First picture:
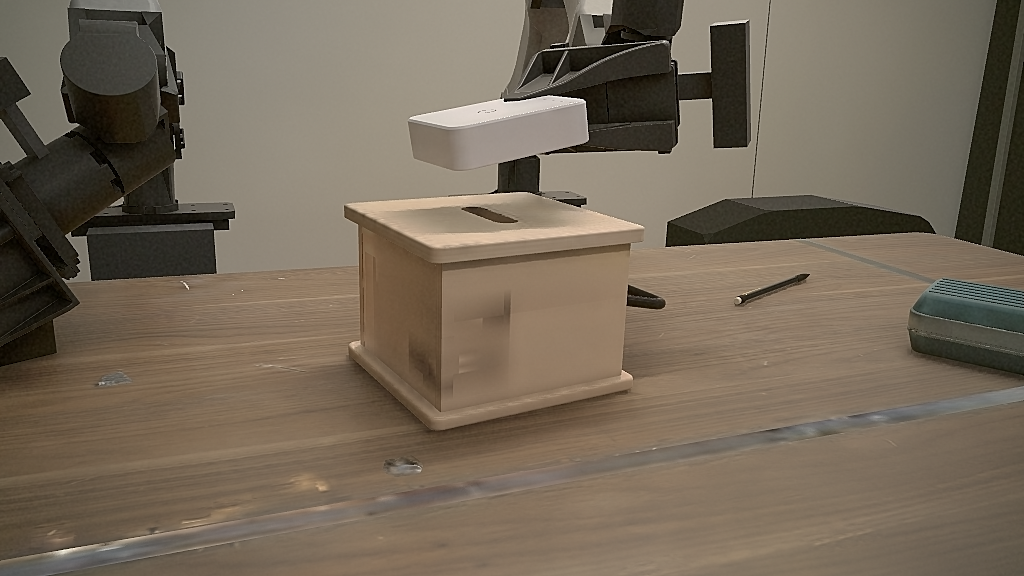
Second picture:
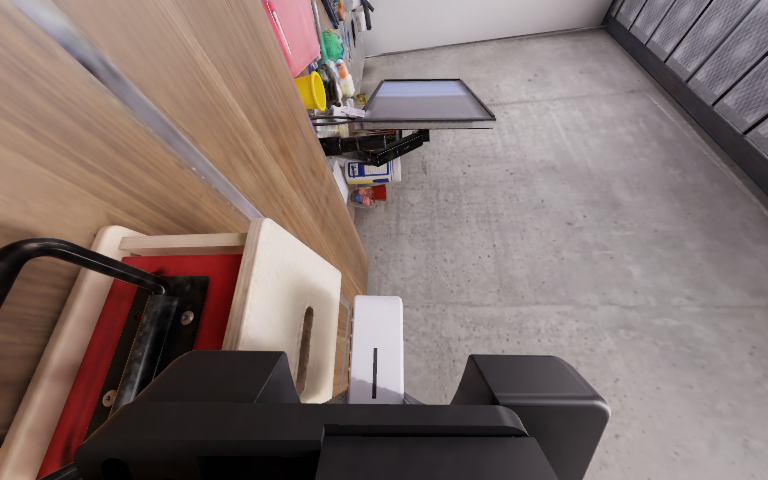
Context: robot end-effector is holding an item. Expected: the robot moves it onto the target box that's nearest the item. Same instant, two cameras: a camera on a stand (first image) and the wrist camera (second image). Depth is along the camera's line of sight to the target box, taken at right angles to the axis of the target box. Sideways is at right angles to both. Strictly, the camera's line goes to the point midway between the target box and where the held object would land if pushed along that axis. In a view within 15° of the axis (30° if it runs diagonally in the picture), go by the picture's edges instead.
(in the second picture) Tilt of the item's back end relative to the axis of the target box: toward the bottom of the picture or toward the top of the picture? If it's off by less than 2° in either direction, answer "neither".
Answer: neither
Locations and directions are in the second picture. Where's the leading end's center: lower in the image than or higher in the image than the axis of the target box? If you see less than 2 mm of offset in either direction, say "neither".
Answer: Lower
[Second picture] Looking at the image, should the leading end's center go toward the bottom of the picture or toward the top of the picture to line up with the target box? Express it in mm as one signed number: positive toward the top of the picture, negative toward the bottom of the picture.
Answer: 7.6
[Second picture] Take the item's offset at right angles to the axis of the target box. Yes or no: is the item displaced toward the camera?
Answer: Yes
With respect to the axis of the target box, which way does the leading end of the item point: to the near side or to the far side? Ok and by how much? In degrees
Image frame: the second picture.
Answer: Near side, 10°
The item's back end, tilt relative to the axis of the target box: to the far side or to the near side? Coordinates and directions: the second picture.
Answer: Far side
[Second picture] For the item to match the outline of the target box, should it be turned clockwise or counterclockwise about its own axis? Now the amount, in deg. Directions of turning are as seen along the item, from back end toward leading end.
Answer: Counterclockwise, 1°
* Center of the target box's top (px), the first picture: (488, 214)
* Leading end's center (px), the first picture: (500, 150)
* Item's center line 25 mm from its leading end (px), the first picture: (495, 112)
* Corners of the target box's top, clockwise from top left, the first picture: (340, 203), (526, 191), (649, 227), (433, 248)
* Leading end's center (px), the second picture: (354, 361)
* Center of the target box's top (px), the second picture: (305, 347)
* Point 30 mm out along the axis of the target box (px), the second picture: (344, 349)
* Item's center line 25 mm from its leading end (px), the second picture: (391, 361)
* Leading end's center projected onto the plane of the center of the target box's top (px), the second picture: (297, 359)
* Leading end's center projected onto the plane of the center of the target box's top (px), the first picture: (498, 211)
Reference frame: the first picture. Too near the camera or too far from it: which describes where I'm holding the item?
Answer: Too far from it.
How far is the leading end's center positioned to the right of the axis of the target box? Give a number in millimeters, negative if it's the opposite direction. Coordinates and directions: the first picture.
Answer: 6.8
